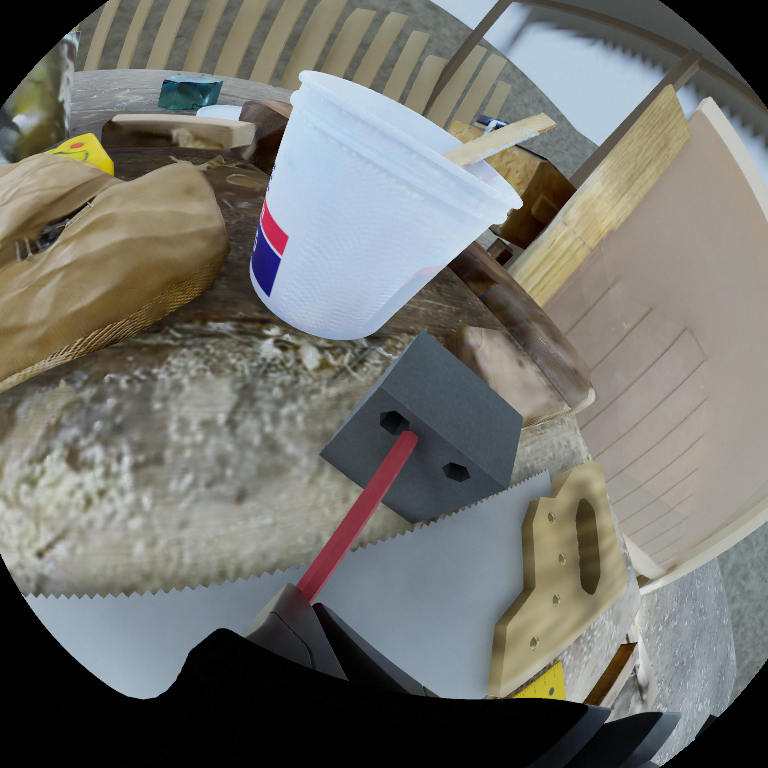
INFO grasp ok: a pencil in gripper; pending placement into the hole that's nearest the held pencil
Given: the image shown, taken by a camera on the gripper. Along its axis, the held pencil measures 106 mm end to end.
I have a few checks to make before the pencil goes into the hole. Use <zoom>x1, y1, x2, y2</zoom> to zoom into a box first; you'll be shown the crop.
<zoom>360, 400, 470, 510</zoom>
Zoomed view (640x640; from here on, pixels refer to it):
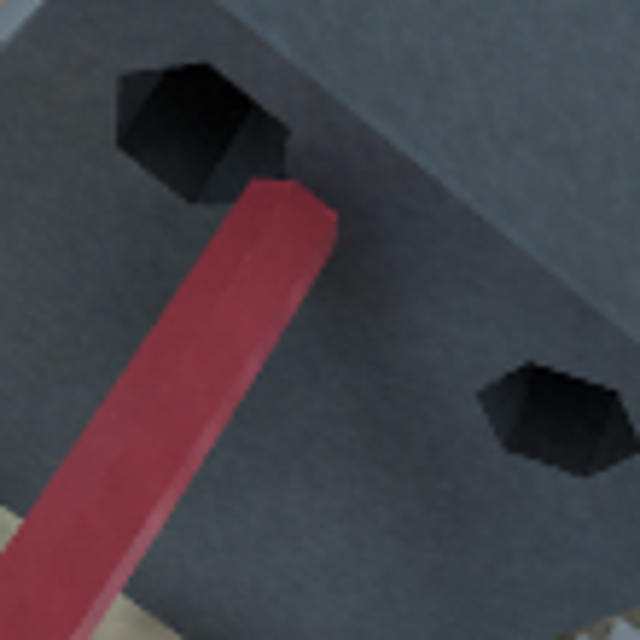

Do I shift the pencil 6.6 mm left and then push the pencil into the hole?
Not yet. Swing the pencil's tail end 3° right and 6° to the near side, pivoting on its leading end. Then make that move, and slide it straight in.
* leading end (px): (293, 213)
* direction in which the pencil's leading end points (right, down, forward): [0.49, -0.62, 0.61]
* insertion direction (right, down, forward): [0.43, -0.58, 0.69]
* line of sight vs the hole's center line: 51°
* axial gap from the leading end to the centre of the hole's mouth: 1.5 mm
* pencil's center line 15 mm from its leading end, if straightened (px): (179, 417)
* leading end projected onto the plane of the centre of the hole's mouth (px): (303, 194)
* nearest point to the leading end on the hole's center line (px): (188, 155)
